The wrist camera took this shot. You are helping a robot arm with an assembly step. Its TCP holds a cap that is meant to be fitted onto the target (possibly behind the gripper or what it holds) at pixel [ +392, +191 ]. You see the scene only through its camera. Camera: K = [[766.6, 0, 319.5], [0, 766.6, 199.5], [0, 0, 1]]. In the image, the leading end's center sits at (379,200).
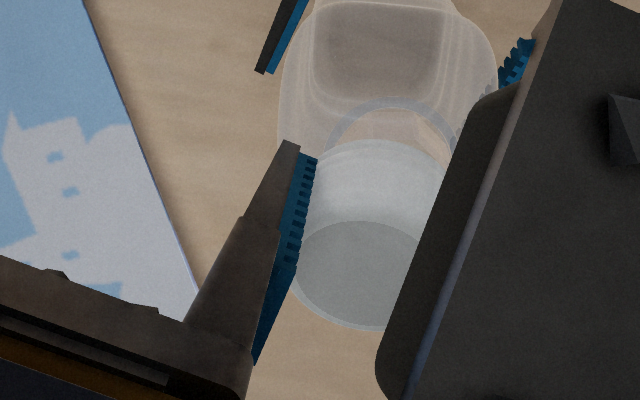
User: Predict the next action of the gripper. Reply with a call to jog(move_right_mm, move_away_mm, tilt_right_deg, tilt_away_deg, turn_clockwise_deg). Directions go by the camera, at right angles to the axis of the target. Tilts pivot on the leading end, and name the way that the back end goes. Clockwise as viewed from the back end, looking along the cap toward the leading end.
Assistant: jog(2.8, 2.3, 9, -17, 0)
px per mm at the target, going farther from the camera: 4.4
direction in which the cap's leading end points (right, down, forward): [0.17, -0.62, 0.76]
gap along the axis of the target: 10 mm
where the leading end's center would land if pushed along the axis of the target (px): (378,182)
